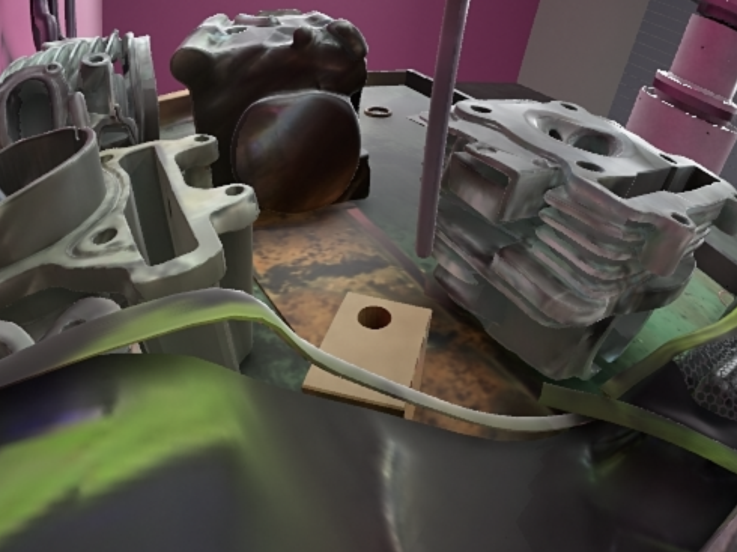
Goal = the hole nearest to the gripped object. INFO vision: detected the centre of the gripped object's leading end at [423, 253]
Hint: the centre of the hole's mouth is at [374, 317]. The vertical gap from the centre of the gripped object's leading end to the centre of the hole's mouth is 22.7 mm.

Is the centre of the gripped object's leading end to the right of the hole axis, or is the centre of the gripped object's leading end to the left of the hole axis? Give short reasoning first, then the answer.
Lower end at [423, 253], hole at [374, 317]
Gap along the axis ≈ 22.7 mm
Pushed straight in, it lands at [414, 311]
Its miss has a component of 39.8 px to the right
Scale that way ≈ 3.09 px/mm
Offset = 39.8 / 3.09 = 12.9 mm
=> right
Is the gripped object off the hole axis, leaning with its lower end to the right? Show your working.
Lower end at [423, 253]
50 mm back along its center line: [442, 90]
If it were straight, that would be at [454, 87]
The difference has a component of 11.3 px to the left
At about 4.21 px/mm, that's 11.3 / 4.21 = 2.7 mm
Its rear end leans asin(2.7 / 50) = 3° that way, so its lower end points to the right
=> yes
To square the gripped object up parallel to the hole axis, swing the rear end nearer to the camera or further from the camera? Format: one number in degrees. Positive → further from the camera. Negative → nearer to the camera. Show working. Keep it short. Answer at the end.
Lower end at [423, 253]
50 mm back along its center line: [442, 90]
If it were straight, that would be at [454, 87]
The difference has a component of 3.8 px nearer to the camera
At about 0.92 px/mm, that's 3.8 / 0.92 = 4.1 mm
Its rear end leans asin(4.1 / 50) = 5° that way, so its lower end points further from the camera
=> 5
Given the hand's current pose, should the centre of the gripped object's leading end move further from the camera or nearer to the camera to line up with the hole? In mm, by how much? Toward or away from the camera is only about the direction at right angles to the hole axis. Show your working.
Lower end at [423, 253], hole at [374, 317]
Gap along the axis ≈ 22.7 mm
Pushed straight in, it lands at [414, 311]
Its miss has a component of 9.4 px further from the camera
Scale that way ≈ 2.07 px/mm
Offset = 9.4 / 2.07 = 4.5 mm
=> nearer, 4.5 mm
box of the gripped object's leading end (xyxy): [414, 248, 431, 259]
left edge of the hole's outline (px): [357, 315]
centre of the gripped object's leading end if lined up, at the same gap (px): [378, 257]
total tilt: 6°
